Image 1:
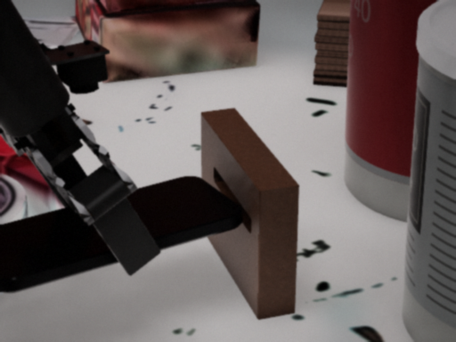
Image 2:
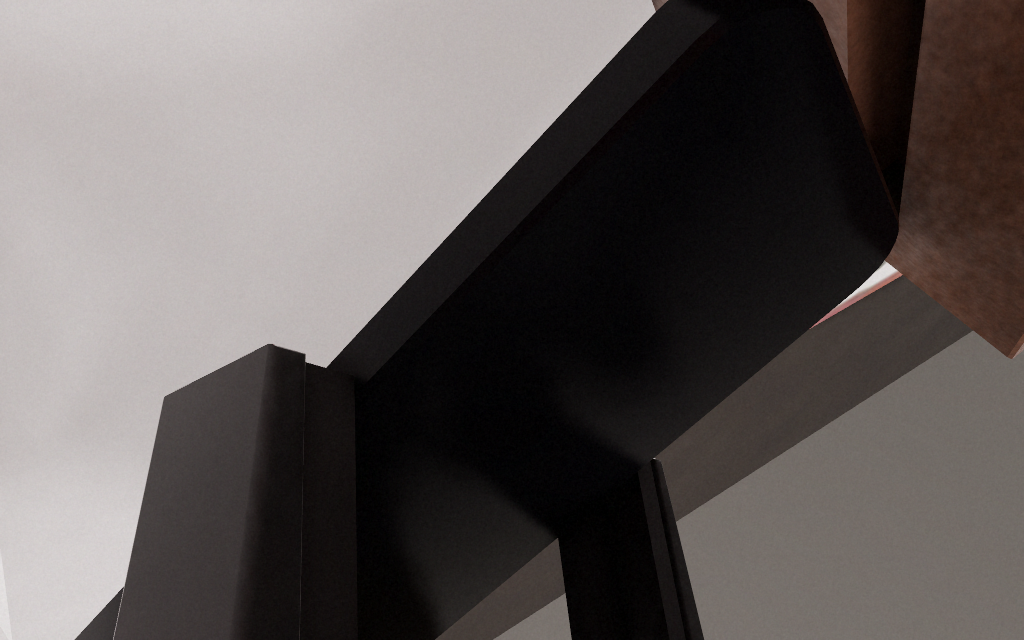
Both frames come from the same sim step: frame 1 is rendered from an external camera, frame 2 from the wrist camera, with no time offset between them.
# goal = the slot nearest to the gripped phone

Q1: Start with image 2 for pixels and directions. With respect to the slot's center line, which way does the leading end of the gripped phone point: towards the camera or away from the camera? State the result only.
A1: towards

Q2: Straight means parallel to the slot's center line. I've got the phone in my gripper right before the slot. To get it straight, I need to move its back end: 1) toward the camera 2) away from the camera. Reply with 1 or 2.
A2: 1

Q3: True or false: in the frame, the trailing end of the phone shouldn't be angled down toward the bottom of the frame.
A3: True

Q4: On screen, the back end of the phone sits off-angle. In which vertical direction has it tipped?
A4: Down

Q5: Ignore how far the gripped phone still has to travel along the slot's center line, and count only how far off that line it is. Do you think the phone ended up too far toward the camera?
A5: Yes

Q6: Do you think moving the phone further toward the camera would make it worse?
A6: Yes

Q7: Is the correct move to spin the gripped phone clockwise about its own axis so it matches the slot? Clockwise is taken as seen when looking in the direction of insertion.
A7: yes
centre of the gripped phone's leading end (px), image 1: [221, 197]
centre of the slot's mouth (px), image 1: [231, 199]
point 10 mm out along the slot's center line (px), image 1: [216, 201]
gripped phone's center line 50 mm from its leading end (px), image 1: [150, 217]
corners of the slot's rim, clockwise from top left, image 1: [213, 165], [251, 219], [251, 235], [213, 180]
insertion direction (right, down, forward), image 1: [0.95, -0.14, 0.28]
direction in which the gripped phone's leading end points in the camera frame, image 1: [0.89, -0.24, 0.39]
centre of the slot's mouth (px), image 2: [878, 98]
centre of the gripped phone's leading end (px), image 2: [850, 125]
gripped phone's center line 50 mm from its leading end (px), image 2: [595, 357]
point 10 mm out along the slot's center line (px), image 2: [822, 146]
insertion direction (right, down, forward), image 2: [0.74, -0.66, -0.13]
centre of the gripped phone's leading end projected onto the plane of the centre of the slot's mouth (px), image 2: [885, 95]
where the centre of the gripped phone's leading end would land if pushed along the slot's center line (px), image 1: [230, 196]

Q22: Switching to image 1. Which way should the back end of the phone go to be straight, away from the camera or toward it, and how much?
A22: Away from the camera, 7 degrees.

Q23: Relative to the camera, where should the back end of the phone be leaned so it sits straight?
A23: Away from the camera
